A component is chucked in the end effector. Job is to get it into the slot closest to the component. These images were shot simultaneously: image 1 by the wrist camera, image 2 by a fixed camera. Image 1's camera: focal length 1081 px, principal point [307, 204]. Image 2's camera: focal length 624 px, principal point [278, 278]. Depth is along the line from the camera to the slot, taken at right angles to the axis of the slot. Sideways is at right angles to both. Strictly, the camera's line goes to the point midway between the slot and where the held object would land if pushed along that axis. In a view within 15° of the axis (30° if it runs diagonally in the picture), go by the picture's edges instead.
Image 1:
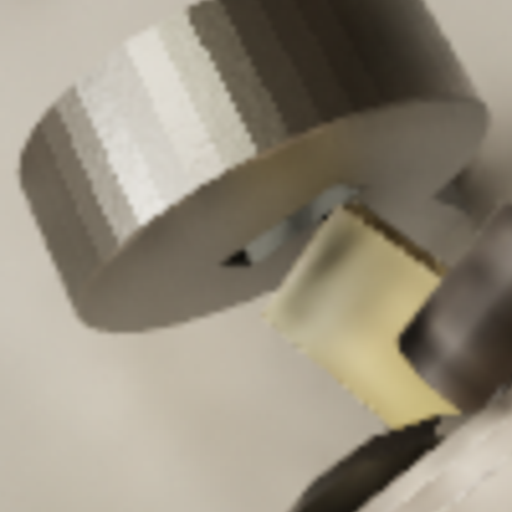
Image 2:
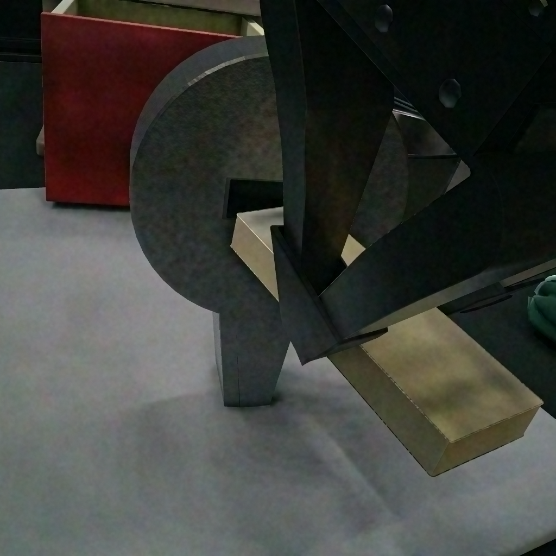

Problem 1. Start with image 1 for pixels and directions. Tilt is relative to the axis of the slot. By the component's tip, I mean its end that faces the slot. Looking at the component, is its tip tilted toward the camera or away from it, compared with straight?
away
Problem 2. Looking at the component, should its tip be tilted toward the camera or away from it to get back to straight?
toward
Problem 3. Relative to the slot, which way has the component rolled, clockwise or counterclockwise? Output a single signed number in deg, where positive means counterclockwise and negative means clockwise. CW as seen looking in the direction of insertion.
-1
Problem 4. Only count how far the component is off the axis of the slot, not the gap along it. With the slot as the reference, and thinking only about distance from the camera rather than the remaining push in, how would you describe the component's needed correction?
Closer to the camera
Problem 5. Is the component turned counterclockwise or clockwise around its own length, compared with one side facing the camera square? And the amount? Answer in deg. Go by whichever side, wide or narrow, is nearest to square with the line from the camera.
counterclockwise, 18°
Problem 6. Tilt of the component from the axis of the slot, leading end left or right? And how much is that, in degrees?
left, 24°
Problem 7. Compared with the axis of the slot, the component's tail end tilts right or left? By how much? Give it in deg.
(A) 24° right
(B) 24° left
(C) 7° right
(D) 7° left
A
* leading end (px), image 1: [309, 257]
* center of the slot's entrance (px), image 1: [291, 227]
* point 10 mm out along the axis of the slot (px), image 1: [317, 278]
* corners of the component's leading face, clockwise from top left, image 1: [336, 202], [357, 199], [283, 309], [260, 316]
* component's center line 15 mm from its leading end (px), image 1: [376, 311]
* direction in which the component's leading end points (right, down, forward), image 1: [-0.76, -0.59, 0.28]
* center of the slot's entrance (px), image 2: [275, 201]
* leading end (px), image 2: [271, 223]
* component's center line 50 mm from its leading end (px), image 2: [392, 343]
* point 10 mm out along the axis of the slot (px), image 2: [283, 216]
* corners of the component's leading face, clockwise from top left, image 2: [235, 212], [312, 201], [304, 232], [228, 245]
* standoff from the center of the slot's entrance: 5.1 mm
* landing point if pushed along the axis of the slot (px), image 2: [267, 215]
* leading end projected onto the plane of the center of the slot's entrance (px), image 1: [296, 232]
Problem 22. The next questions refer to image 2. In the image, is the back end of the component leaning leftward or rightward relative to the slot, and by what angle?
Rightward, 15°
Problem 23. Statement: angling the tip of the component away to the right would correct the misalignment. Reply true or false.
true
